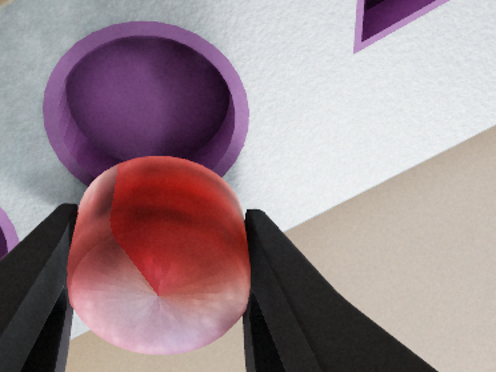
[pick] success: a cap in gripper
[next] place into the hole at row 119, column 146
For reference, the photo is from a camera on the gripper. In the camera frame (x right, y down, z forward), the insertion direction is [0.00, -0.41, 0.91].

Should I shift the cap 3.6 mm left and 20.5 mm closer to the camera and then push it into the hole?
Not yet. Swing the cap's back end 3° closer to the camera, pivoting on its leading end. Then make that move, and slide it straight in.
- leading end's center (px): (161, 225)
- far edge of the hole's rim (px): (144, 193)
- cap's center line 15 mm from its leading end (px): (159, 286)
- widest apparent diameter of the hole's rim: 178 px
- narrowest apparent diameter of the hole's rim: 157 px
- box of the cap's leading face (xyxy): [77, 155, 244, 286]
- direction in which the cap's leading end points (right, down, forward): [0.00, -0.46, 0.89]
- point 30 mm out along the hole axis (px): (139, 223)
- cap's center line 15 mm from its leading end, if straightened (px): (160, 282)
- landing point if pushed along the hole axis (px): (161, 209)
